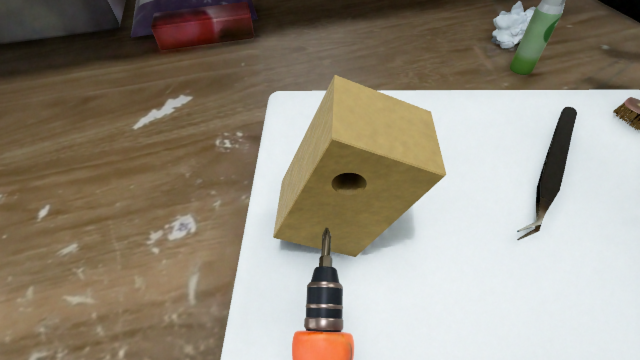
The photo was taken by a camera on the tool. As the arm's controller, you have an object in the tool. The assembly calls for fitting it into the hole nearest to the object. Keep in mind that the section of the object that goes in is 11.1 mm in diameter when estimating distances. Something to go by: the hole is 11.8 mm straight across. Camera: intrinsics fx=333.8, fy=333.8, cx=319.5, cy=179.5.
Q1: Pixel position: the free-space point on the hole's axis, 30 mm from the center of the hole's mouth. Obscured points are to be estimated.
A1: (349, 268)

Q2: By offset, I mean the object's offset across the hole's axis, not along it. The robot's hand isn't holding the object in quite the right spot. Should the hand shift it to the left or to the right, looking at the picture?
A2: It should shift it to the right.

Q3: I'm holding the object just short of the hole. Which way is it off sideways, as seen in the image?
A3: Left.

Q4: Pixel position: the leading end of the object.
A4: (326, 227)

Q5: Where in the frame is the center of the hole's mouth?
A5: (348, 184)

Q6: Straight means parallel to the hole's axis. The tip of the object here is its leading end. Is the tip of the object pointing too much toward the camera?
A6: Yes

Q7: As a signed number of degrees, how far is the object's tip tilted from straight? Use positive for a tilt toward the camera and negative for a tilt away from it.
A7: +16.8°

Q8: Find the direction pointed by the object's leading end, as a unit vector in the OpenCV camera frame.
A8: [0.04, -0.92, 0.38]

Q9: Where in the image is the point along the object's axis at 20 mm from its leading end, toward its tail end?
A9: (324, 291)

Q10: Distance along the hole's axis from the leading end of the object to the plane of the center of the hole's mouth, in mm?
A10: 13.2 mm

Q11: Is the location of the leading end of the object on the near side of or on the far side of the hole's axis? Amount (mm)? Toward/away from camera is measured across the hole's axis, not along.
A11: Far side, 6.7 mm

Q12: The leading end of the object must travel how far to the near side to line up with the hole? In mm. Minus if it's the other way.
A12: 6.7

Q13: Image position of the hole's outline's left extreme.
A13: (331, 183)

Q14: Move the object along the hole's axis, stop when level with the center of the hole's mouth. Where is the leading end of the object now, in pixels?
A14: (328, 195)

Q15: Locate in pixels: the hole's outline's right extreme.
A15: (366, 184)

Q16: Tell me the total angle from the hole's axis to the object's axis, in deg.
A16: 16.8°
